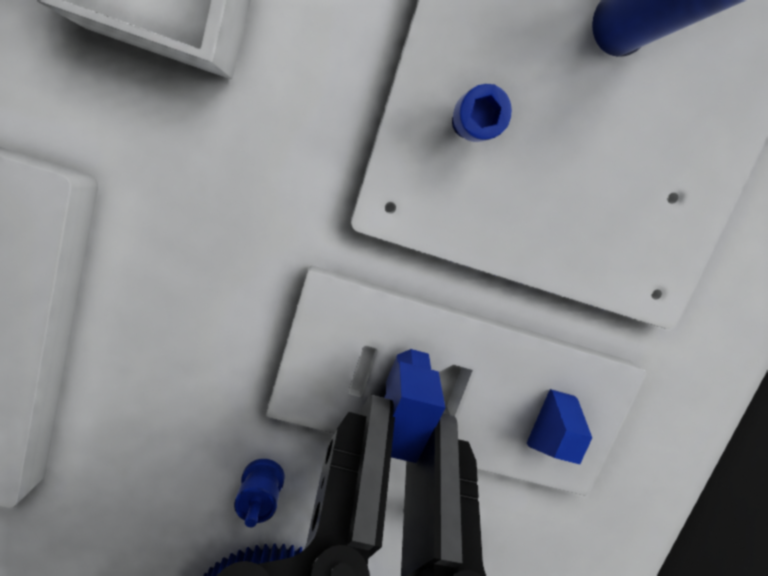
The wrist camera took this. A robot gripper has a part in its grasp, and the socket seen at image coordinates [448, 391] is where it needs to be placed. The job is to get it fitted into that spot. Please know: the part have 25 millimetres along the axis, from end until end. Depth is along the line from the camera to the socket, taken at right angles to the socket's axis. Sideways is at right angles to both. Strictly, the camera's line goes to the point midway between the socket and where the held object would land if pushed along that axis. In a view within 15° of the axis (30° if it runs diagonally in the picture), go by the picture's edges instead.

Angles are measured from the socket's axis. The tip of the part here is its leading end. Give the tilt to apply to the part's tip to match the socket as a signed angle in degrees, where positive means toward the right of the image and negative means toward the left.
-8°
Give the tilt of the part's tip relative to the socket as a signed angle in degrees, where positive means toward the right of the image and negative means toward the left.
+8°
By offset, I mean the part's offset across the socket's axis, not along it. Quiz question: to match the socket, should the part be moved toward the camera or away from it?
Away from it
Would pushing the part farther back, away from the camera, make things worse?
No
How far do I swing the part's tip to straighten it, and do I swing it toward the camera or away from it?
11°, away from the camera
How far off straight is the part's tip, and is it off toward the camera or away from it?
11°, toward the camera
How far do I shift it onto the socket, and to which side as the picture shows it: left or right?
11 mm to the right
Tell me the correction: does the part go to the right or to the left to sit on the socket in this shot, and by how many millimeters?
To the right, 11 millimeters
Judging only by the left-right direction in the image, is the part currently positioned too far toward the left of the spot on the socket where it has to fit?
Yes
